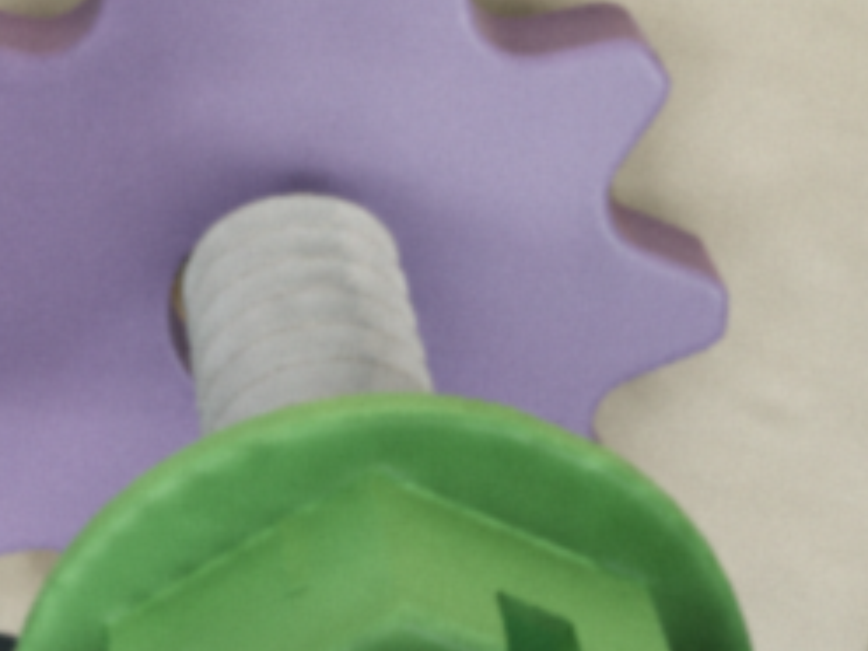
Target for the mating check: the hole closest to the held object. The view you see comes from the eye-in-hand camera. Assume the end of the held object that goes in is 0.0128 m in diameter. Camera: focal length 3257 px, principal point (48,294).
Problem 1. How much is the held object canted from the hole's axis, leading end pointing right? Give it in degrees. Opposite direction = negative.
-1
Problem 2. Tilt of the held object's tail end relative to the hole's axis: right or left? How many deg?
Right, 1°
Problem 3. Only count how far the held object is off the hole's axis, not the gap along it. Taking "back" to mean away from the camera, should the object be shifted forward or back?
back
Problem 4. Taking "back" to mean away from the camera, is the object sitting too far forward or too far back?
too far forward
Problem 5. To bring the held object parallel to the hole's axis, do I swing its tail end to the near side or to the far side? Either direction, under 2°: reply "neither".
Near side
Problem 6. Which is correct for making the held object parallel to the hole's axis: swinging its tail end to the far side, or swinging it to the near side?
Near side
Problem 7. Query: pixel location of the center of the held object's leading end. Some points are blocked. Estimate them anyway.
(301,268)
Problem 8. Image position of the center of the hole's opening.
(278,314)
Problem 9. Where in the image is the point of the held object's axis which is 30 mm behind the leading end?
(354,531)
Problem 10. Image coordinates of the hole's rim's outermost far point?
(292,414)
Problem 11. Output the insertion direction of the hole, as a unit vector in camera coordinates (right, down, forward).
[0.02, -0.34, 0.94]
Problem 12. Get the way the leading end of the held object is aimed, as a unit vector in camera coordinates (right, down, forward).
[-0.02, -0.45, 0.89]
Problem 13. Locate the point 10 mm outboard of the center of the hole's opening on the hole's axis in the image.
(286,375)
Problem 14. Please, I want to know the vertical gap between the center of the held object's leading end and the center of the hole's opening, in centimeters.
0.41 cm
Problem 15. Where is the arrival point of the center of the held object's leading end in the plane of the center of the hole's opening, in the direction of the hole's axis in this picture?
(297,244)
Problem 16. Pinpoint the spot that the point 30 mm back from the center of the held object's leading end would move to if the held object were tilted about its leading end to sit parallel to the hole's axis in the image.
(333,470)
